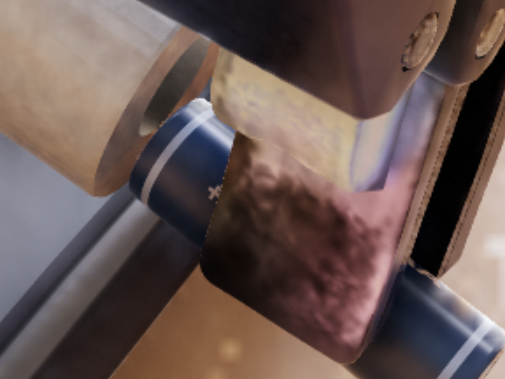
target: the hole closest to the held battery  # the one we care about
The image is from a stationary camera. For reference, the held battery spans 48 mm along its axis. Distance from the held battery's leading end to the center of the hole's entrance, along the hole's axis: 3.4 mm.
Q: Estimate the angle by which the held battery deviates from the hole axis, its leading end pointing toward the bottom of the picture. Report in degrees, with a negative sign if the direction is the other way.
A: -4

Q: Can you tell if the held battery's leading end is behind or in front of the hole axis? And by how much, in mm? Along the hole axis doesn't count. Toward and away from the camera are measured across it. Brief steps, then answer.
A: Leading end at (160, 140), hole at (175, 86)
Gap along the axis ≈ 3.4 mm
Pushed straight in, it lands at (137, 125)
Its miss has a component of 9.0 px toward the viewer
Scale that way ≈ 1.68 px/mm
Offset = 9.0 / 1.68 = 5.4 mm
=> in front, 5.4 mm

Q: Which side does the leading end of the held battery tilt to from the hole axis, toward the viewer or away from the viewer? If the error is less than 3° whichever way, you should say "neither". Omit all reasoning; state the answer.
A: away
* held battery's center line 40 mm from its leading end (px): (418, 346)
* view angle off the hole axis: 78°
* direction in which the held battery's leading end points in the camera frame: [-0.76, -0.58, 0.29]
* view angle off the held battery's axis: 71°
